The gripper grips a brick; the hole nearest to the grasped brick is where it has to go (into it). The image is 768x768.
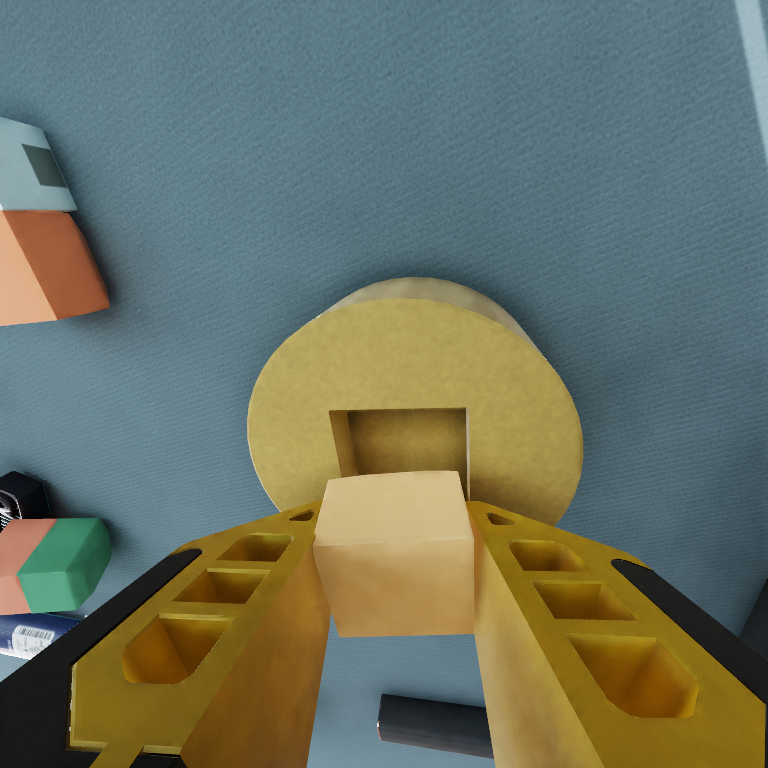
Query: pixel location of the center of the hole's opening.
x=402, y=466

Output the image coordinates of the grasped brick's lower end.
x=398, y=508

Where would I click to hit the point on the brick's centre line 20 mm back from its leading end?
x=398, y=575

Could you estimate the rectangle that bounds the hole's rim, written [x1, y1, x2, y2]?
[328, 407, 470, 518]

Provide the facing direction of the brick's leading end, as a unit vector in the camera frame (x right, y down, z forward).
[0.04, -0.44, 0.90]

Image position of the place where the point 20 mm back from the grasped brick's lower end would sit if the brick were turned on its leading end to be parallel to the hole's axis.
x=388, y=573

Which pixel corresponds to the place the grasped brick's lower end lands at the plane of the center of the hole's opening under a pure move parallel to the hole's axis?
x=400, y=494

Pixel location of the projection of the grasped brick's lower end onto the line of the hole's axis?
x=399, y=479

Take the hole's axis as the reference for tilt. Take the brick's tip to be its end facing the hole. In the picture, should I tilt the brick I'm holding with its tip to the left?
No

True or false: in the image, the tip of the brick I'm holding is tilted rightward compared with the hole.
False

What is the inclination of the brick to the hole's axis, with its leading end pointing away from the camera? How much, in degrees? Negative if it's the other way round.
-1

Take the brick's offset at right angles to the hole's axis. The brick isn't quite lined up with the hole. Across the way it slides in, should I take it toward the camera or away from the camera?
toward

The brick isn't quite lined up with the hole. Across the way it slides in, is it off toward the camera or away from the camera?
away

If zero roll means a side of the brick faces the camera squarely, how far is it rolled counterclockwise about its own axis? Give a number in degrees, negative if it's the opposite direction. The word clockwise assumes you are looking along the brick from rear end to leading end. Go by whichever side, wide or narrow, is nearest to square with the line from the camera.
6
